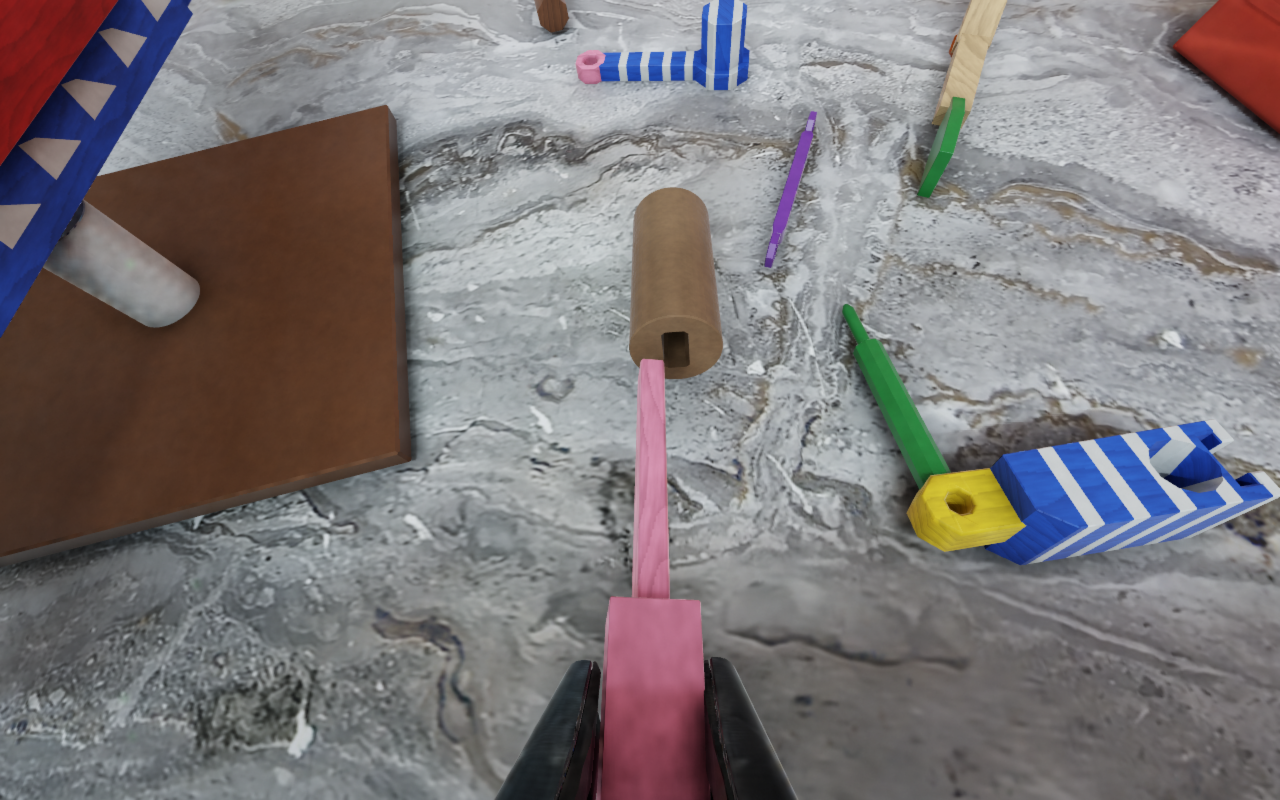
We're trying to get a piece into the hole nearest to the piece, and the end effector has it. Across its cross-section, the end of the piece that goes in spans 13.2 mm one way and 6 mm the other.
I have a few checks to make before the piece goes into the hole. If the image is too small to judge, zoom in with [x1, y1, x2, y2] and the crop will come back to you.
[520, 250, 780, 510]
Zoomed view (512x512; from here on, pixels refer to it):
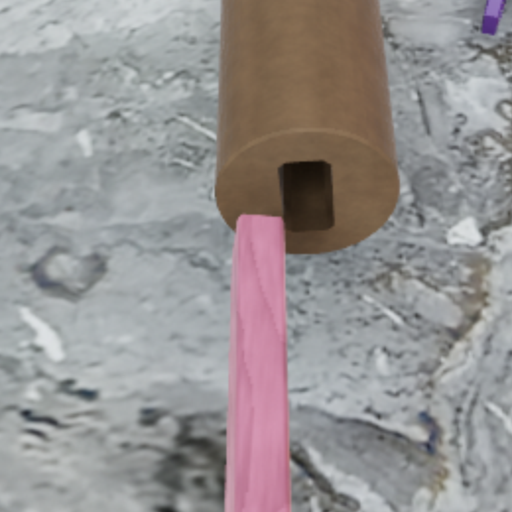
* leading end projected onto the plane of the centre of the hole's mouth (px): [257, 186]

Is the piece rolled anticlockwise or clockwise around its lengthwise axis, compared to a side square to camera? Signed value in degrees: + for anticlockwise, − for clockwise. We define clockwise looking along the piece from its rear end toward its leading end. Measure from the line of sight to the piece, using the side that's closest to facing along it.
-6.2
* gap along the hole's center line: 9 mm
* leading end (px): [257, 235]

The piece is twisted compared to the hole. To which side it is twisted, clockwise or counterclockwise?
Clockwise

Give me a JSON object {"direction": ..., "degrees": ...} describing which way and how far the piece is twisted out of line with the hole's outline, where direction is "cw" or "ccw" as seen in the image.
{"direction": "cw", "degrees": 11.6}
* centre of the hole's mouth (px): [307, 197]
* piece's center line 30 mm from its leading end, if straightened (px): [257, 436]

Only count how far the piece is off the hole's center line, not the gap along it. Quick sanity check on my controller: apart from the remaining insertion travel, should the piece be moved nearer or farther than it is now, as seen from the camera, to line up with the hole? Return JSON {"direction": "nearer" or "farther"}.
{"direction": "farther"}

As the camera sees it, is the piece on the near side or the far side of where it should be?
the near side
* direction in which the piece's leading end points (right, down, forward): [0.02, -0.80, 0.59]
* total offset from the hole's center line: 7 mm
